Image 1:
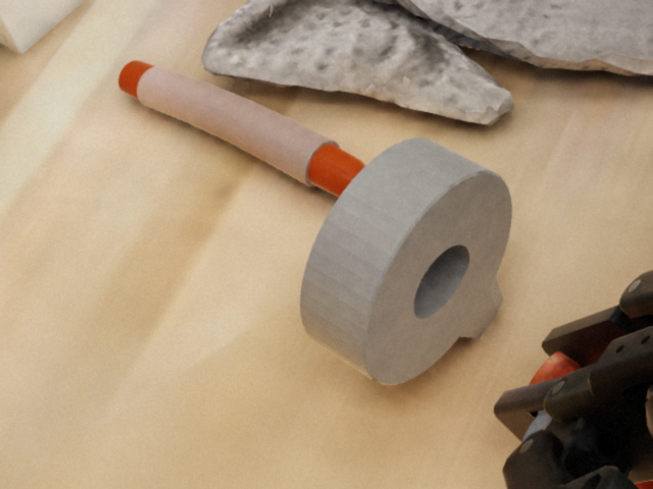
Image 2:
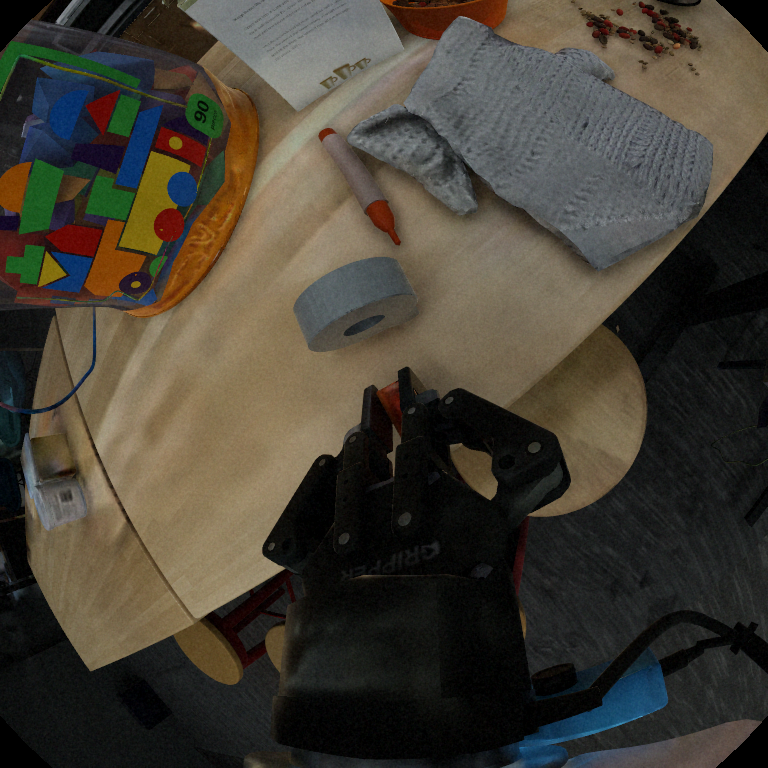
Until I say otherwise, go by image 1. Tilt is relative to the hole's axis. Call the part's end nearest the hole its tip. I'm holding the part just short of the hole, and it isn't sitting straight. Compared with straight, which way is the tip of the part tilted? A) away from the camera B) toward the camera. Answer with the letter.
B

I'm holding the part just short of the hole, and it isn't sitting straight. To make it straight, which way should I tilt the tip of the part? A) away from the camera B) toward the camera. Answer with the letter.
A

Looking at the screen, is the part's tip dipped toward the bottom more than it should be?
No

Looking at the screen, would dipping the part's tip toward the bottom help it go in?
Yes

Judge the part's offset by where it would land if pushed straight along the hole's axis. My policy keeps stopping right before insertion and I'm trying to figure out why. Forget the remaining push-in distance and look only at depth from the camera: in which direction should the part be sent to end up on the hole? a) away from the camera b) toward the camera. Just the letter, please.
b

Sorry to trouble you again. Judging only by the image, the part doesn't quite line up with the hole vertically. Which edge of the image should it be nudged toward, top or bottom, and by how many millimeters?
Top, 9.5 mm

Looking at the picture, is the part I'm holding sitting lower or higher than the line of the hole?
lower

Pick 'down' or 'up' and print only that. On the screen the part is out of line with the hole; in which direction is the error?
down
